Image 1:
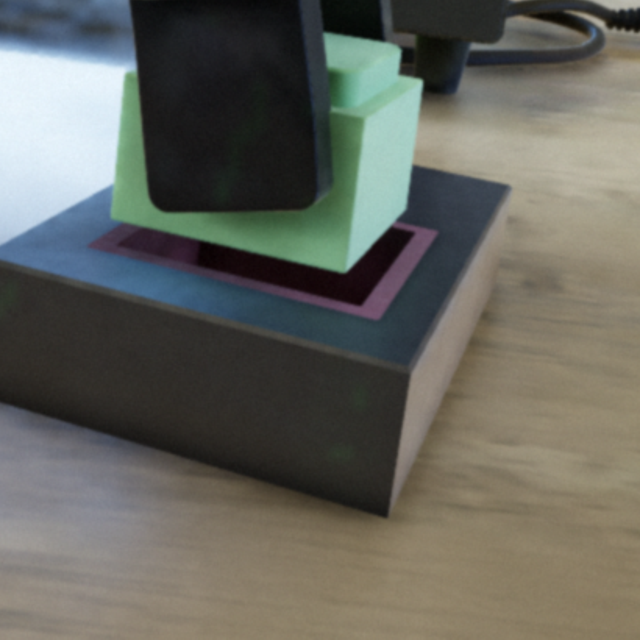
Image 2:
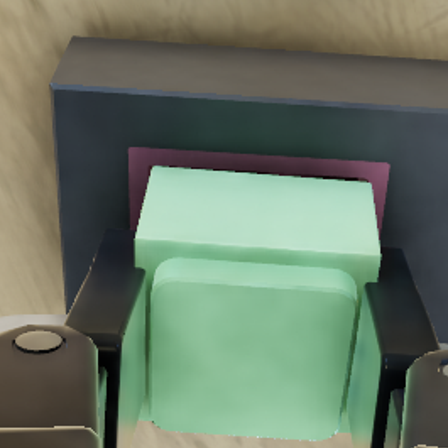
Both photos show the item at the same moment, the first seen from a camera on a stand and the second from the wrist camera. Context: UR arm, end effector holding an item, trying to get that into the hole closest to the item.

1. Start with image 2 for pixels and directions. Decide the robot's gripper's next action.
Shift the item 1.7 mm away from the camera. Then push it straight in.
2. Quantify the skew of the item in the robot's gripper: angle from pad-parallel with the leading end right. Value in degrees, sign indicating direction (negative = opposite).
0
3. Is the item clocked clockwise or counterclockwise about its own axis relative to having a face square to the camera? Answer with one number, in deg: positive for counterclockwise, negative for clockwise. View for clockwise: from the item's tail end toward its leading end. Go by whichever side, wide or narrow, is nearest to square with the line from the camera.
-1
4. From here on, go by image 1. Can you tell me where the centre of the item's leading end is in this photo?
(266, 214)
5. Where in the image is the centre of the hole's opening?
(274, 238)
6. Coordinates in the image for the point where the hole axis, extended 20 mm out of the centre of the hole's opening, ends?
(294, 94)
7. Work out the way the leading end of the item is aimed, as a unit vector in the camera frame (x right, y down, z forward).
[-0.12, 0.98, 0.16]
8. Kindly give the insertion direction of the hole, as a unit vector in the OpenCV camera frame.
[-0.13, 0.98, 0.18]
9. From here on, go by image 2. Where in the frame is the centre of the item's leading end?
(255, 263)
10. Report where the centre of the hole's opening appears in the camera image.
(253, 261)
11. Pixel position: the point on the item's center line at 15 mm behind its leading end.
(251, 324)
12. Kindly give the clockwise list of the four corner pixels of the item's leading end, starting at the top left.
(152, 165), (371, 181), (346, 350), (149, 337)
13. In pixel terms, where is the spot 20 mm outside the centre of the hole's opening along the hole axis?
(247, 344)
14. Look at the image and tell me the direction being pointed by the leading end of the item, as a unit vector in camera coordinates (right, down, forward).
[0.00, -0.54, 0.84]
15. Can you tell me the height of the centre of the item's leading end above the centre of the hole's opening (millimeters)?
2.9
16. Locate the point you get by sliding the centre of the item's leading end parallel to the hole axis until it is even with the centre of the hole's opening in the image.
(255, 252)
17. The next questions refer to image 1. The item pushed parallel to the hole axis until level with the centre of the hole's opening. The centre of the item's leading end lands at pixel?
(263, 235)
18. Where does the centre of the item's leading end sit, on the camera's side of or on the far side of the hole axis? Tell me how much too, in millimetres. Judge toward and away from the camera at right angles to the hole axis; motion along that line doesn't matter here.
0.7 mm to the far side
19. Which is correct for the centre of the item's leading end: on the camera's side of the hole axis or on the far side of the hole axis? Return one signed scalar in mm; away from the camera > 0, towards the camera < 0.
0.7
